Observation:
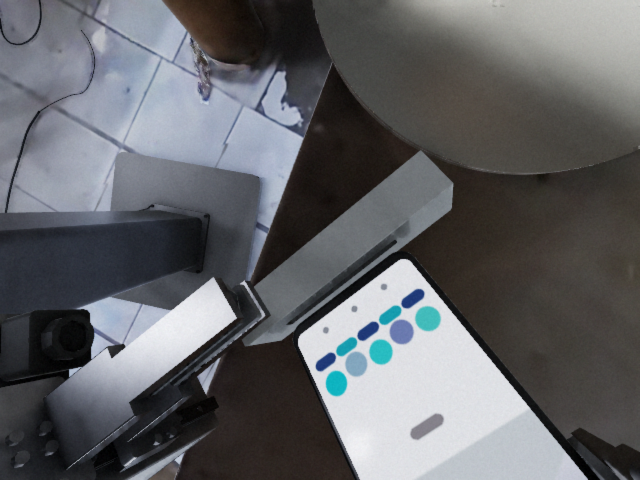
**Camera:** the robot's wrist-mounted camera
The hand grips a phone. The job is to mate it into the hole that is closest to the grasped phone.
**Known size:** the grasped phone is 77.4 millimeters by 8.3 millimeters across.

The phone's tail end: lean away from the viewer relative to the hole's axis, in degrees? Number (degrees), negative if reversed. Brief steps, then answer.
If it were straight, the phone would be seen about 78° from end-on
It's seen about 65° from end-on
Its tail end leans 78 - 65 = 13° toward the viewer, so its leading end points away from the viewer
=> -13
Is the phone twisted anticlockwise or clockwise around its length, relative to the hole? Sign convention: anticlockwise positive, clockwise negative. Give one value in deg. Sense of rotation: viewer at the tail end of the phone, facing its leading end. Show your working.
Across its leading end, its midline runs from [296, 328] to [398, 251]
Matched to the hole, that would run from [296, 328] to [398, 251]
So it's rolled about 0°
=> 0
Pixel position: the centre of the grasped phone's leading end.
[346, 291]
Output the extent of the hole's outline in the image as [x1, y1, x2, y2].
[286, 239, 396, 324]
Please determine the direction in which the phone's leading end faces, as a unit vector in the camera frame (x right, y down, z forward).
[-0.44, -0.69, 0.57]
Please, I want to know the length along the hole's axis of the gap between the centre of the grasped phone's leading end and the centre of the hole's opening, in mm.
7.3 mm
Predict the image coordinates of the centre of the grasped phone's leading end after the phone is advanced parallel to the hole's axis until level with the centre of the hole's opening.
[338, 280]
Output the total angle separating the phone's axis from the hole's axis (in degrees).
13°
